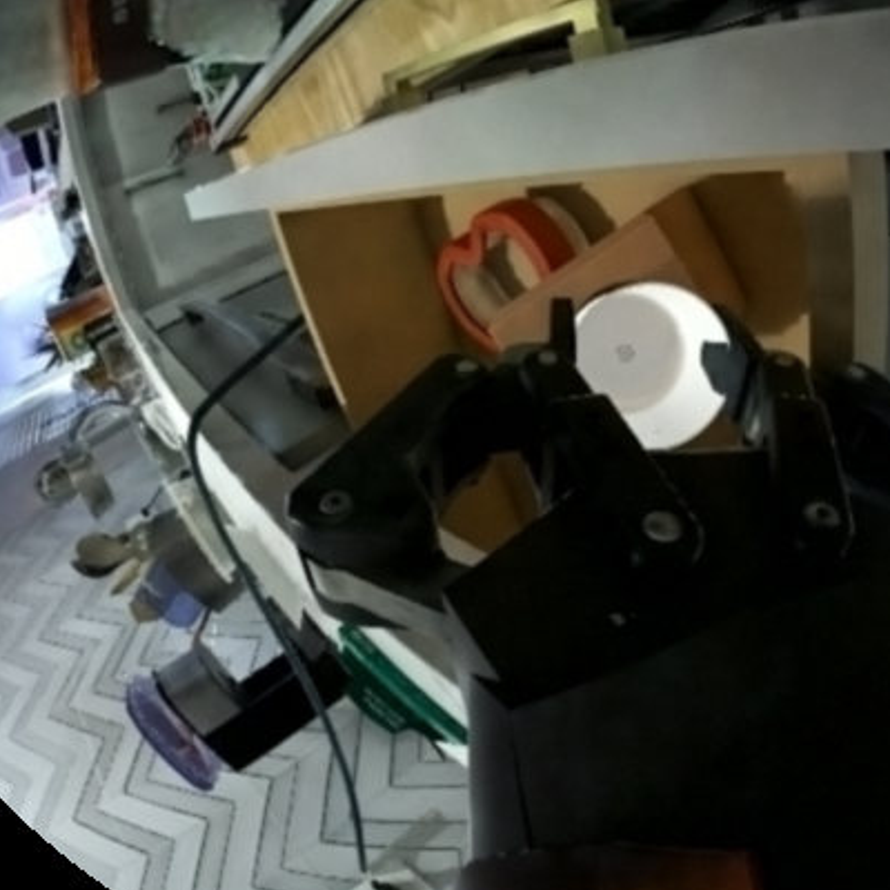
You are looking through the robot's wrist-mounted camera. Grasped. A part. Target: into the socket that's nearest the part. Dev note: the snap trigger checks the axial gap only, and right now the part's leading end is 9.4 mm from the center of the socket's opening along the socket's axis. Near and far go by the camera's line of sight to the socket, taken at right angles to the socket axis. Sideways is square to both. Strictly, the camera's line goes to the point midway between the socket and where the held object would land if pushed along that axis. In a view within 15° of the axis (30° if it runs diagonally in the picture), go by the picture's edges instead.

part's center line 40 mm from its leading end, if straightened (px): (645, 396)
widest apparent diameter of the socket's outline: 125 px
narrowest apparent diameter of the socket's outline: 116 px
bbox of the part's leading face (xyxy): [564, 292, 683, 412]
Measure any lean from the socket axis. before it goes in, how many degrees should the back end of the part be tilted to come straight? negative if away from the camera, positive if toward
-12°
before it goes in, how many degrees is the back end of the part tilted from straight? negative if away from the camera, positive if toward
+12°
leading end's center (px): (624, 353)
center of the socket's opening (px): (630, 342)
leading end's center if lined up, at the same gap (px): (634, 350)
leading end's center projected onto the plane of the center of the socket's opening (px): (620, 345)
